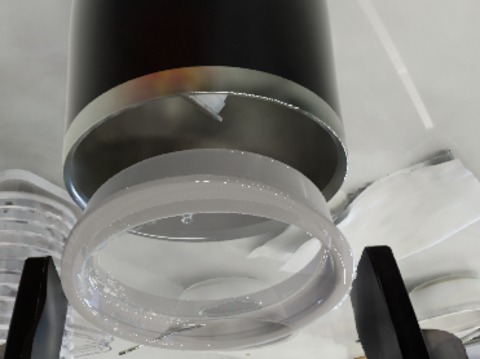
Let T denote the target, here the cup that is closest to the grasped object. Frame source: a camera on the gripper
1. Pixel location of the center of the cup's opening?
(205, 184)

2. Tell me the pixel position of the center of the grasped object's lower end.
(207, 239)

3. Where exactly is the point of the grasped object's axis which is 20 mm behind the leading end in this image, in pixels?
(210, 300)

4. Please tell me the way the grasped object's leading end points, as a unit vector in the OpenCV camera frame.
[-0.06, -0.79, 0.61]

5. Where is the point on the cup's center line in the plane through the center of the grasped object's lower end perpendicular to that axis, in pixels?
(207, 221)

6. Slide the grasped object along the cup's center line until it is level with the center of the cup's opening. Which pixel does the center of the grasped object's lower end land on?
(206, 204)

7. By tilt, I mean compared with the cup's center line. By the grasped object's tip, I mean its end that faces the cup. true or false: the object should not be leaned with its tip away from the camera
true

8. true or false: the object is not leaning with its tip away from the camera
false

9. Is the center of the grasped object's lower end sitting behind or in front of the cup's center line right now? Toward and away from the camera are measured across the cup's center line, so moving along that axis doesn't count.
behind

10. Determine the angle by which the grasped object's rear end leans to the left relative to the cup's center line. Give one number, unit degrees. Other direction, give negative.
0

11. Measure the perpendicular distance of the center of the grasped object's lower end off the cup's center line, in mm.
11.8 mm

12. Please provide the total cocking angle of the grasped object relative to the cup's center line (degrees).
12°
